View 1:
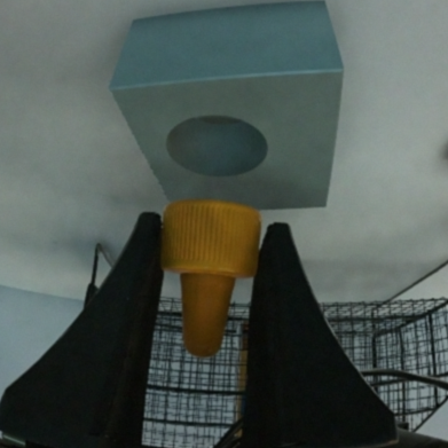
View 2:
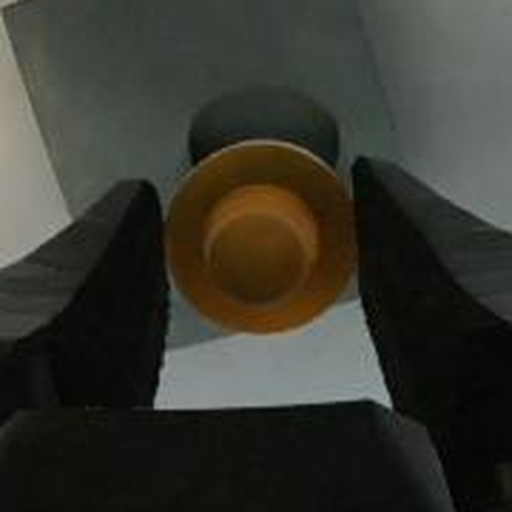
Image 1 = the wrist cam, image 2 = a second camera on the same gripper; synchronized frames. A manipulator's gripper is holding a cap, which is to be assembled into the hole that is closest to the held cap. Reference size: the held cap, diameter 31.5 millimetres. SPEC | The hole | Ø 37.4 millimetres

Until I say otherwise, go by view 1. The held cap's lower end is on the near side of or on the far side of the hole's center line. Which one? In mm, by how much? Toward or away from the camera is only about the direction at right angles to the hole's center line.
3 mm to the near side

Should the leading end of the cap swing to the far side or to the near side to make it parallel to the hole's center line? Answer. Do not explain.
far side

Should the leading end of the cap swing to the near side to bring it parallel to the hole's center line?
no
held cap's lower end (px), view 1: (212, 212)
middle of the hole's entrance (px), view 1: (216, 149)
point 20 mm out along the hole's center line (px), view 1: (213, 196)
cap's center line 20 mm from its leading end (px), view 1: (208, 274)
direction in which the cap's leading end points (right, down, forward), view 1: [0.07, -0.92, 0.37]
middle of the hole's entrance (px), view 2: (263, 171)
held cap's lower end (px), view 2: (263, 229)
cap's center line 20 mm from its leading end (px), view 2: (260, 241)
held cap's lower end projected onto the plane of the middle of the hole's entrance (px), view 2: (263, 187)
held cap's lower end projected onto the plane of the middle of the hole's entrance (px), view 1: (217, 143)

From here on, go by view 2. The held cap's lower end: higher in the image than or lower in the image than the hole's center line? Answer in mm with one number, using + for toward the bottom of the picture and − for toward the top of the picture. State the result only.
3

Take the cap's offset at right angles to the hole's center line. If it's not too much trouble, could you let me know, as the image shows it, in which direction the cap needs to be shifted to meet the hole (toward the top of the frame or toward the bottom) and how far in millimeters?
Toward the top of the frame, 3 mm
